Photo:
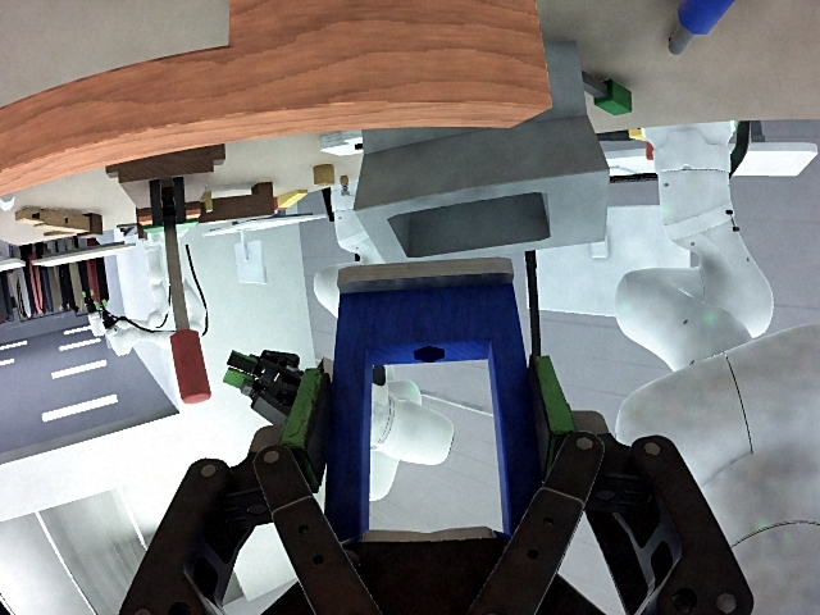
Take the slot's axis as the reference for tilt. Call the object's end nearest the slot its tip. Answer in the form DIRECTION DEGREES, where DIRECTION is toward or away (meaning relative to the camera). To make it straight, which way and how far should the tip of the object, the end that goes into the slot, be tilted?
toward 3
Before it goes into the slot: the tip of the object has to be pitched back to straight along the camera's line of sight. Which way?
Toward the lens
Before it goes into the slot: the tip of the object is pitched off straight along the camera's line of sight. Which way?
Away from the lens
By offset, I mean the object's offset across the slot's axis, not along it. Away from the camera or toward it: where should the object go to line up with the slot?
Toward it
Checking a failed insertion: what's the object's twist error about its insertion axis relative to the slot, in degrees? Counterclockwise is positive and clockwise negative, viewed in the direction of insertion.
-13°
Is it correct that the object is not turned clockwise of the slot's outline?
No
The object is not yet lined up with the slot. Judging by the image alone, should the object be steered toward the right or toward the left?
Toward the right
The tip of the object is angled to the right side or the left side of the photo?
It is angled to the left side.
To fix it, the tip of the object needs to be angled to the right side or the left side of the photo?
It needs to be angled to the right side.
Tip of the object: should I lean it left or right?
Right.
